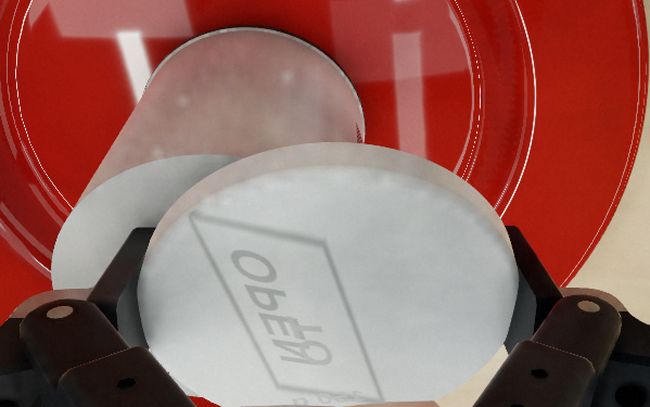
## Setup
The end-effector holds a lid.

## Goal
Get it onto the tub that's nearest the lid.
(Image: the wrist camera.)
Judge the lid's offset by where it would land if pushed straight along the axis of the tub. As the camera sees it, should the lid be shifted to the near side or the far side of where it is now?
the far side

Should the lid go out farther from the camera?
Yes

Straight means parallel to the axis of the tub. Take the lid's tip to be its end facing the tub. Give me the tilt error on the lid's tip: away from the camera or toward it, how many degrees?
Toward the camera, 7.0°

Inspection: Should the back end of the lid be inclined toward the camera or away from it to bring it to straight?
The back end should be inclined 7.0° toward the camera.

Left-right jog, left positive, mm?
25.7 mm
